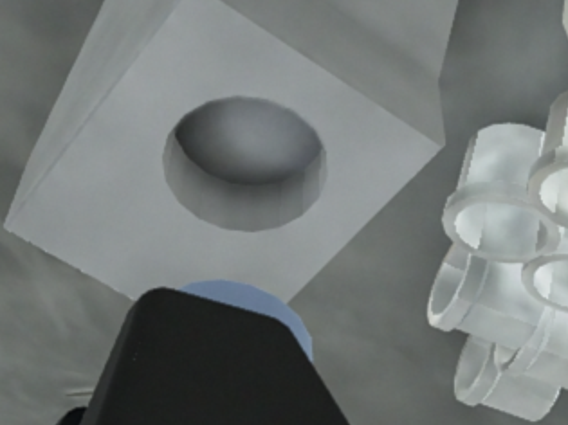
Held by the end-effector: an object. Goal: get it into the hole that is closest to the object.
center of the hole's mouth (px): (244, 166)
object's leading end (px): (230, 342)
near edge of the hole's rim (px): (252, 96)
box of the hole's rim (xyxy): [161, 96, 327, 231]
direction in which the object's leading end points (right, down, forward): [0.15, -0.57, 0.81]
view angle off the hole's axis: 35°
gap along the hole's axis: 35.4 mm
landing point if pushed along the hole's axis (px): (252, 143)
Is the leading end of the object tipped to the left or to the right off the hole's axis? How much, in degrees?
right, 6°
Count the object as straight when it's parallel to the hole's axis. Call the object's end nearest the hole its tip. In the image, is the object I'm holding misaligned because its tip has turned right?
Yes
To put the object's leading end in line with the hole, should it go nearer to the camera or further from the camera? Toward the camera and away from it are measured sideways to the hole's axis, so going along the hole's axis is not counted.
further
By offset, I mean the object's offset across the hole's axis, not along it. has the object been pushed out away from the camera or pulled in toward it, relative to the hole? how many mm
pulled in toward the camera, 3.6 mm
